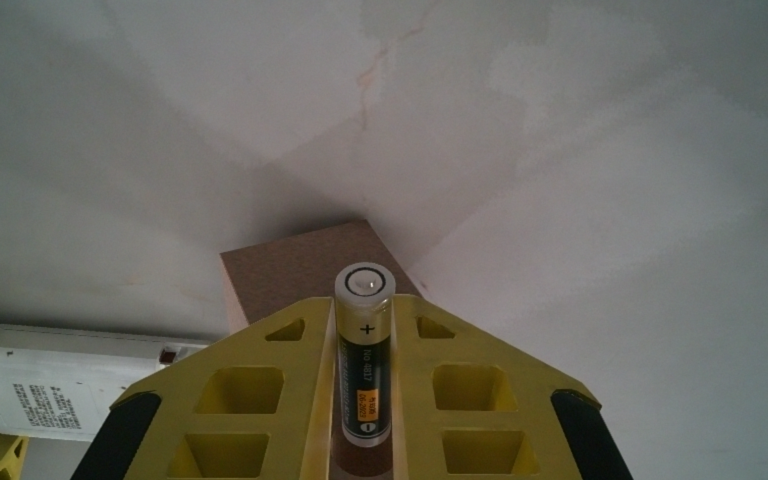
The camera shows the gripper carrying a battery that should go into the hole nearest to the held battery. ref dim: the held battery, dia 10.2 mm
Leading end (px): [366, 427]
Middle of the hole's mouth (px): [366, 445]
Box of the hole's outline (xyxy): [330, 416, 402, 477]
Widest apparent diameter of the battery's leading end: 48 px
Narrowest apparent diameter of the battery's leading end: 42 px
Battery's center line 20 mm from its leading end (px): [366, 368]
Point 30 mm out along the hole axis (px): [369, 351]
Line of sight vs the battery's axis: 32.9°
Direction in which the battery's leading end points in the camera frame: [-0.01, 0.75, 0.66]
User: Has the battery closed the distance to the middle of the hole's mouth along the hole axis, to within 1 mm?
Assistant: No
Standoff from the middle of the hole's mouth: 9 mm
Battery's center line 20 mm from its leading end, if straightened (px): [369, 363]
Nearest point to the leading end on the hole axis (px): [367, 419]
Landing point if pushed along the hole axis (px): [365, 452]
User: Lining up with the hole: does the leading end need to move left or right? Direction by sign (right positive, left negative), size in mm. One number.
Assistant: 0
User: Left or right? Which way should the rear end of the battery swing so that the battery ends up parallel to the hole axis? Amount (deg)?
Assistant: 1.5° right
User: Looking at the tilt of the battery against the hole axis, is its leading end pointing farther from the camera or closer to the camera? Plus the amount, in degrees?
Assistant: 4.0° farther
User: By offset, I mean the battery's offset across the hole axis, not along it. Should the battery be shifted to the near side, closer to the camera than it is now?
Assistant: No
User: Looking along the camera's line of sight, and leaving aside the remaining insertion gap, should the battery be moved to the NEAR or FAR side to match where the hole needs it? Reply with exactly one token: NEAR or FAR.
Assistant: FAR
